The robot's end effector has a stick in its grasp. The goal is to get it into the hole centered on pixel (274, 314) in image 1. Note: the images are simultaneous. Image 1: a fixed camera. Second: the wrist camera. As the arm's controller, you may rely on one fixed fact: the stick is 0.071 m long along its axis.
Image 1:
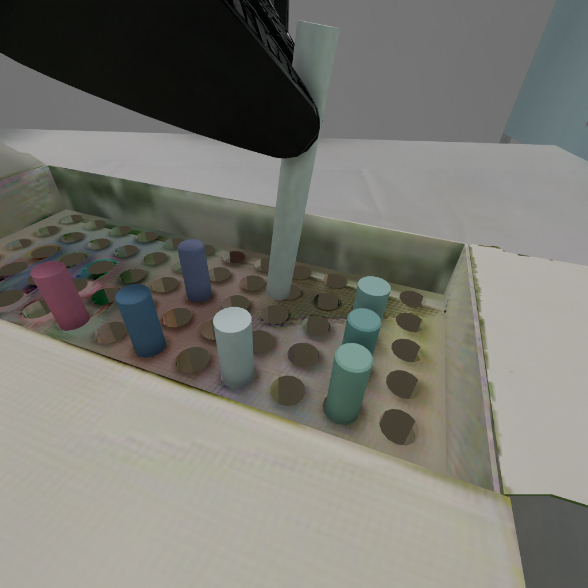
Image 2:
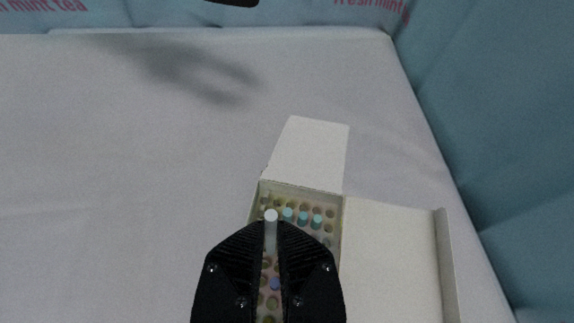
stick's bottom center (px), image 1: (277, 293)
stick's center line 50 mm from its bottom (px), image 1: (301, 135)
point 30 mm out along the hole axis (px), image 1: (275, 227)
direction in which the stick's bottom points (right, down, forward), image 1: [-0.15, 0.75, 0.64]
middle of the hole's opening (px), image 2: (281, 250)
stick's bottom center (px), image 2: (270, 250)
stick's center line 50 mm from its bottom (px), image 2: (270, 227)
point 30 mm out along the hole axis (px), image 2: (282, 241)
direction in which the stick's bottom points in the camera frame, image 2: [-0.06, 0.60, 0.80]
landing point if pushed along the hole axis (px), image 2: (270, 251)
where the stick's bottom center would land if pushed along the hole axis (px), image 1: (277, 295)
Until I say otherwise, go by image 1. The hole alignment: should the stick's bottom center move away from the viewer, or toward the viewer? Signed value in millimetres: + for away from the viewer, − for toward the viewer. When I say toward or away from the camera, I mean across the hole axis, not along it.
-9.6
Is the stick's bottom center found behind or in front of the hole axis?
behind
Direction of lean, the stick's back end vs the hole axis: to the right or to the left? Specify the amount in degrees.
right, 6.2 degrees
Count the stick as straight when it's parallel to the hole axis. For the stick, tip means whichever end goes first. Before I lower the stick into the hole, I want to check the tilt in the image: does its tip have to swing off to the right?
Yes
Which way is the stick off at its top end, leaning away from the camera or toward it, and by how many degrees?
Toward the camera, 2.2°
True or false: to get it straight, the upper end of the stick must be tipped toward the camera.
False
